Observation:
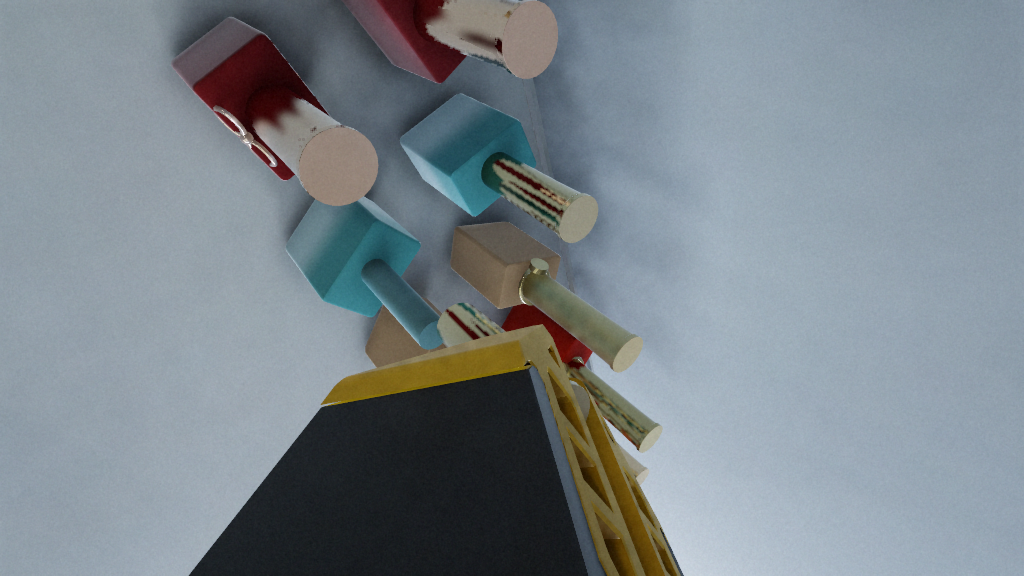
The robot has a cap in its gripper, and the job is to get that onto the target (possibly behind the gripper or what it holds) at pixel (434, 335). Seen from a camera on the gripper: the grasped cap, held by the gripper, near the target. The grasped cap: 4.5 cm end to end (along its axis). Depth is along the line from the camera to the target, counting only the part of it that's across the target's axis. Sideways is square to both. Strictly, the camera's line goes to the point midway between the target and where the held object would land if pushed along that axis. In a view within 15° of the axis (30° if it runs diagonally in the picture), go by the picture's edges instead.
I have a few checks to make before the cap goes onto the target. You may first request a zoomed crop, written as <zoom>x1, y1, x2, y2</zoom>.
<zoom>380, 250, 510, 380</zoom>
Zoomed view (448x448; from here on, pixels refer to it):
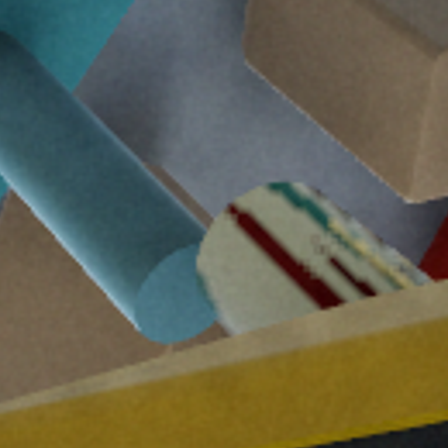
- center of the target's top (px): (187, 293)
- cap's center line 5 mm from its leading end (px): (300, 285)
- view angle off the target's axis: 47°
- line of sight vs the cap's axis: 36°
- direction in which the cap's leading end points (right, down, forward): [-0.52, -0.34, 0.78]
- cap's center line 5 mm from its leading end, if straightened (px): (307, 292)
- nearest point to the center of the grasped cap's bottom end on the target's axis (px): (221, 329)
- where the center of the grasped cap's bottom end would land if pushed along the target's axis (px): (236, 223)
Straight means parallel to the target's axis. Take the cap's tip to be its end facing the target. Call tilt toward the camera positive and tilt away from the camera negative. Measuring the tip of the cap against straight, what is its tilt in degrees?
-12°
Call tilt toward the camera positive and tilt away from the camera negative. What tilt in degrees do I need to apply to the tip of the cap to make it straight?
+12°
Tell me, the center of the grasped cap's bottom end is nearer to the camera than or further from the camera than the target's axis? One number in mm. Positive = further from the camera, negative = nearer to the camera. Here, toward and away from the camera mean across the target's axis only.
-1.9
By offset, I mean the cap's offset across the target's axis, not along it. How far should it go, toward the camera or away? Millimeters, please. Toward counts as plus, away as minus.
-1.9 mm
